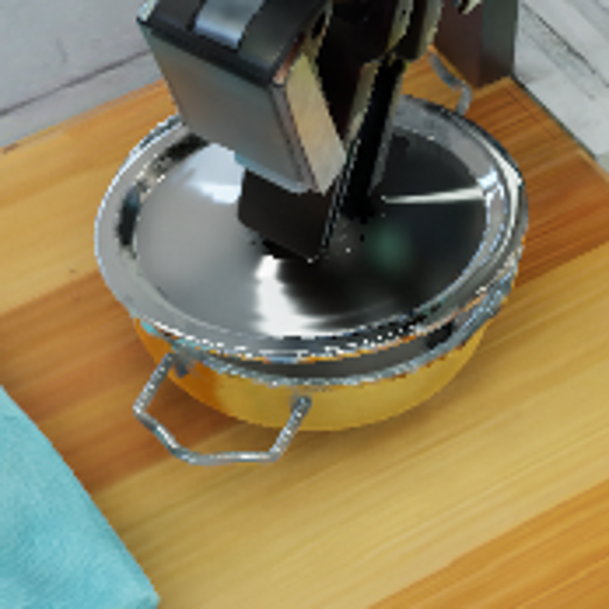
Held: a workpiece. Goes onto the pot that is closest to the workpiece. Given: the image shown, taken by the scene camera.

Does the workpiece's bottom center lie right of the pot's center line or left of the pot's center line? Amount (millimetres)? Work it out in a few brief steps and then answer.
Bottom at [310, 224], pot at [311, 223]
Gap along the axis ≈ 11.4 mm
Pushed straight on, it lands at [308, 257]
Its miss has a component of 1.9 px left
Scale that way ≈ 4.27 px/mm
Offset = 1.9 / 4.27 = 0.4 mm
Answer: 0.4 mm left

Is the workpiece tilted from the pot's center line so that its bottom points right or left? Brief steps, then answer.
Bottom at [310, 224]
10 mm back along its center line: [306, 189]
If it were straight, that would be at [311, 193]
The difference has a component of 5.2 px left
At about 4.43 px/mm, that's 5.2 / 4.43 = 1.2 mm
Its rear end leans asin(1.2 / 10) = 7° that way, so its bottom points right
Answer: right

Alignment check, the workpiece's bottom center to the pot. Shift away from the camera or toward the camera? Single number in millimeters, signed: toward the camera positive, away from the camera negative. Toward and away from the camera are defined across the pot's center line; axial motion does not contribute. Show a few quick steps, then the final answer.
Bottom at [310, 224], pot at [311, 223]
Gap along the axis ≈ 11.4 mm
Pushed straight on, it lands at [308, 257]
Its miss has a component of 34.9 px toward the camera
Scale that way ≈ 3.13 px/mm
Offset = 34.9 / 3.13 = 11.2 mm
Answer: -11.2

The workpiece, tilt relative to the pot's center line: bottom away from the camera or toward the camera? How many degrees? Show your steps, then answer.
If it were straight, the workpiece would be seen about 43° from end-on
It's seen about 52° from end-on
Its rear end leans 52 - 43 = 9° away from the camera, so its bottom points toward the camera
Answer: 9° toward

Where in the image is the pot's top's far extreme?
[319, 76]

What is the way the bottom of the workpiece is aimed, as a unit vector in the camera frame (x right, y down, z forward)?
[0.12, 0.72, 0.68]

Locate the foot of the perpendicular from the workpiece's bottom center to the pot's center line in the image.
[313, 189]
